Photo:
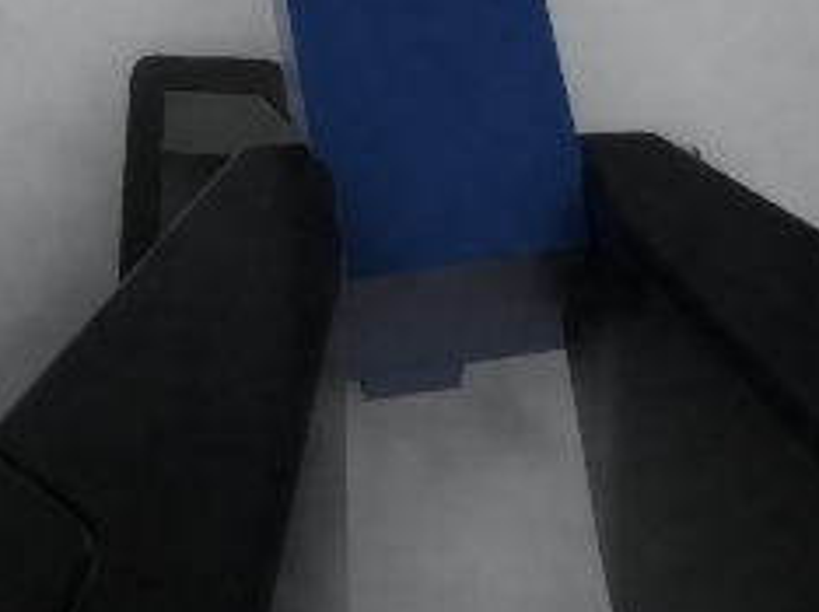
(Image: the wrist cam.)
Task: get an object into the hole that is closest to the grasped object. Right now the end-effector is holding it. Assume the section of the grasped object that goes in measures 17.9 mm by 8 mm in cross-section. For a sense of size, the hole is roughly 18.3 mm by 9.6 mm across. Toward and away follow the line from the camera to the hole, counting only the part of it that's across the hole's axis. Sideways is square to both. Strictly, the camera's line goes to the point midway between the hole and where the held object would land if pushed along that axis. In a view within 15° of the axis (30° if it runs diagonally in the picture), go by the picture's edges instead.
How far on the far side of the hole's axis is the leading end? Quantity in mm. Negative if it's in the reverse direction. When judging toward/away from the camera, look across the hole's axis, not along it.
-1.2
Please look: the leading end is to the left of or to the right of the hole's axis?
Right
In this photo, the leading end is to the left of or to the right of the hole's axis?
Right
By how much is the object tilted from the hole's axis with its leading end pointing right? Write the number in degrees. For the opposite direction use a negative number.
7
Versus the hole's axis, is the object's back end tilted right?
No
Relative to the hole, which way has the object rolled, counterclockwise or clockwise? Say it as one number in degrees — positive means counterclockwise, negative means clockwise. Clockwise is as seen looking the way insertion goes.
8
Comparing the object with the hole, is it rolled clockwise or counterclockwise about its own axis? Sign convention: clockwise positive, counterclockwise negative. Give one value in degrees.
-8
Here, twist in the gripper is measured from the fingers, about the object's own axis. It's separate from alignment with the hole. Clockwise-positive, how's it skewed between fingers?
-6°
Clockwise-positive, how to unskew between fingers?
+6°
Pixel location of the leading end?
(407, 235)
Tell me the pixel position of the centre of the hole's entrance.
(237, 229)
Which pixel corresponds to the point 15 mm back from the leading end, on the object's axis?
(416, 139)
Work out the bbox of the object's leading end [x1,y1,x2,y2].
[315, 88, 493, 401]
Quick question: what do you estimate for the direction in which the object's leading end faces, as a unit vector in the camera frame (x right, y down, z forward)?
[0.04, 0.47, 0.88]
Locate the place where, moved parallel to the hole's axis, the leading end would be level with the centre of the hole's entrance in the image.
(373, 305)
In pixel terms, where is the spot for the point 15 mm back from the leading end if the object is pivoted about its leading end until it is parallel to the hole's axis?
(454, 140)
